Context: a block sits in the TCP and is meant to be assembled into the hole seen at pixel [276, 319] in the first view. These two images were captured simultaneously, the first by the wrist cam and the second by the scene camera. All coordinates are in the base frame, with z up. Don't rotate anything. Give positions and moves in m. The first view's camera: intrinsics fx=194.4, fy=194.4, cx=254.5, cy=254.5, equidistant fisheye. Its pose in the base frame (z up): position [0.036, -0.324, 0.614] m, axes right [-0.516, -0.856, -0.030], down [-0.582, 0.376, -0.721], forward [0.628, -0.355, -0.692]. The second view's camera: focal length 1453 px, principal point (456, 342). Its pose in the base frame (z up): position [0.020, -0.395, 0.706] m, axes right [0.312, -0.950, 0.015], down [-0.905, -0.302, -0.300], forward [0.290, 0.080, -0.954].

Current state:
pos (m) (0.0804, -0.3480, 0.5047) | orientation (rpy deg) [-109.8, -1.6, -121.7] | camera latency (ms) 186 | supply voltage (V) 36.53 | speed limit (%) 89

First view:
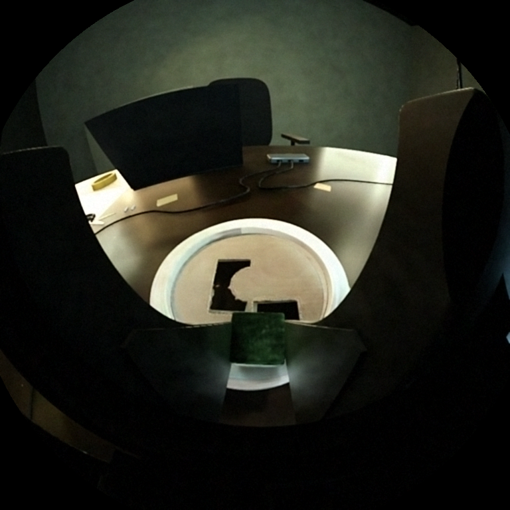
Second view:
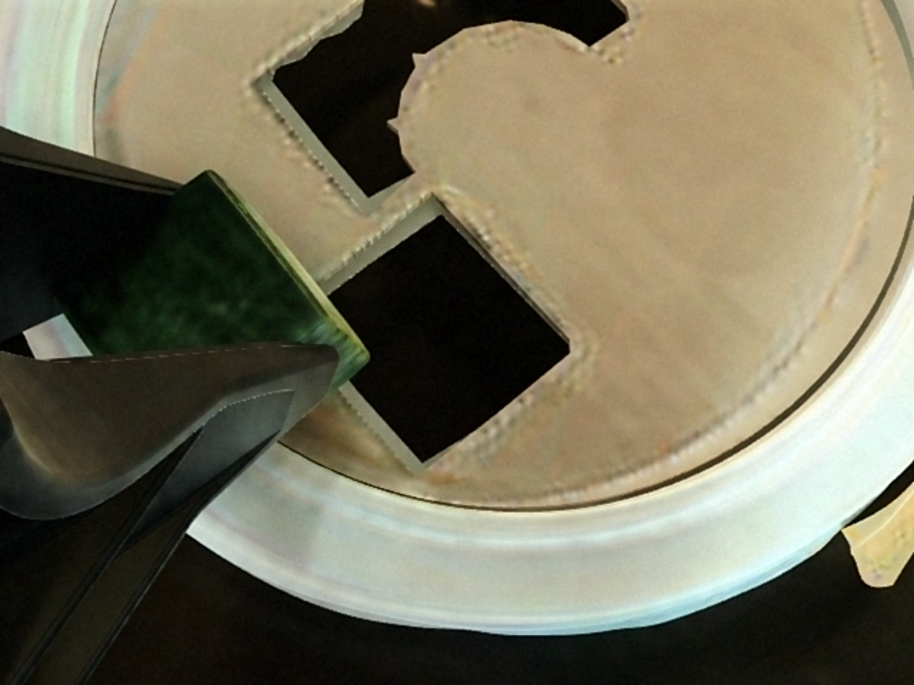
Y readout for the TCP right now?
-0.3480 m
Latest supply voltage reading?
36.53 V
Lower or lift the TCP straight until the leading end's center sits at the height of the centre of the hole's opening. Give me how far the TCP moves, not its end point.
(0.0000, 0.0000, -0.0093)
